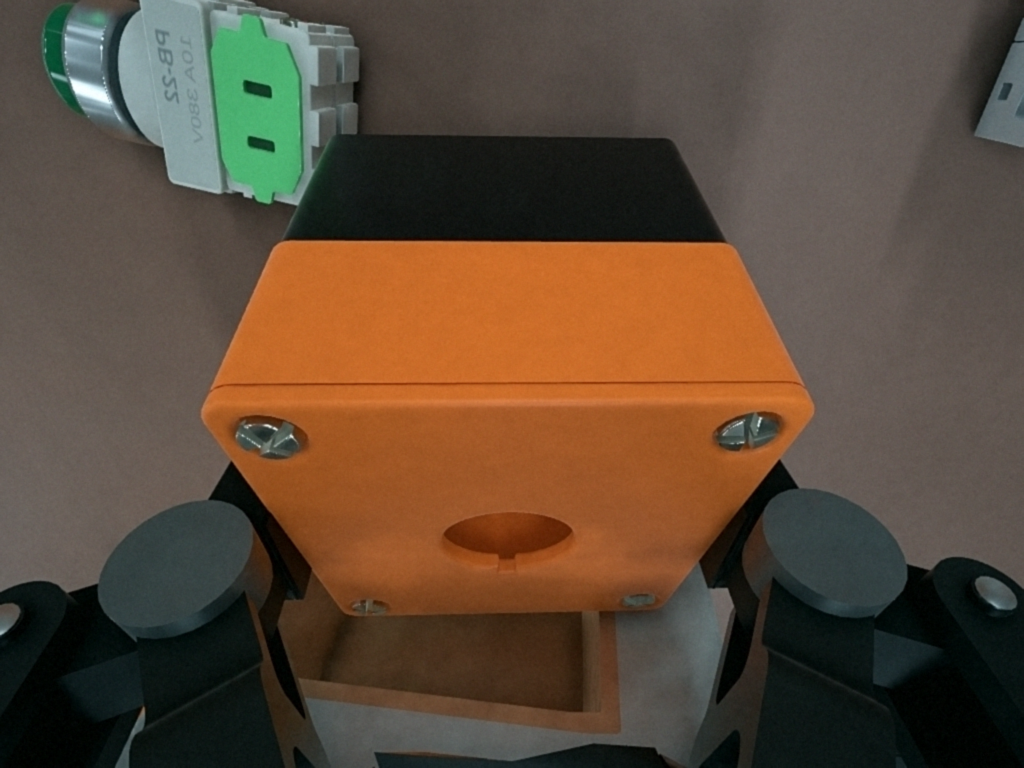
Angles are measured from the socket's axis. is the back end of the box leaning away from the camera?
no
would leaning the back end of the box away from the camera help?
yes
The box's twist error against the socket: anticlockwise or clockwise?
The twist error is anticlockwise.
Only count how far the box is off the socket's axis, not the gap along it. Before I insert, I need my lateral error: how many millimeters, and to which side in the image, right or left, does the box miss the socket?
13.2 mm, right
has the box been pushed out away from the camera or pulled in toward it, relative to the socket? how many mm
pushed out away from the camera, 13.8 mm
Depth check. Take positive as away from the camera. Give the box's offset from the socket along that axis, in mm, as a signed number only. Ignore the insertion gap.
+13.8
